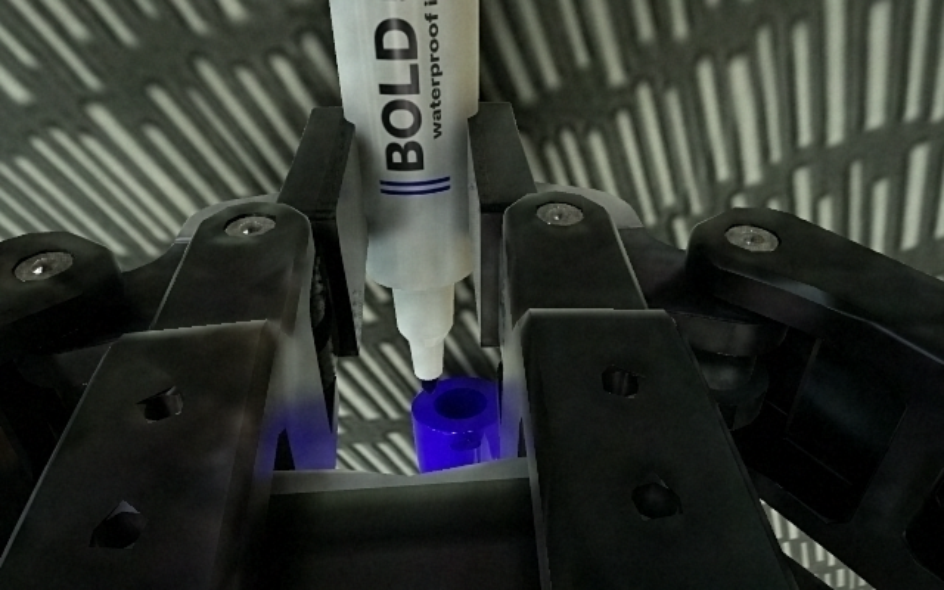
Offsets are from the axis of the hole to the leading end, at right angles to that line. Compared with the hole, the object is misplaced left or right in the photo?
Left
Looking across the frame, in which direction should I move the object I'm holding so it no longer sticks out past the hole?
To the right.
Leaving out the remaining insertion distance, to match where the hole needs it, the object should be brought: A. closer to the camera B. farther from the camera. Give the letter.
B
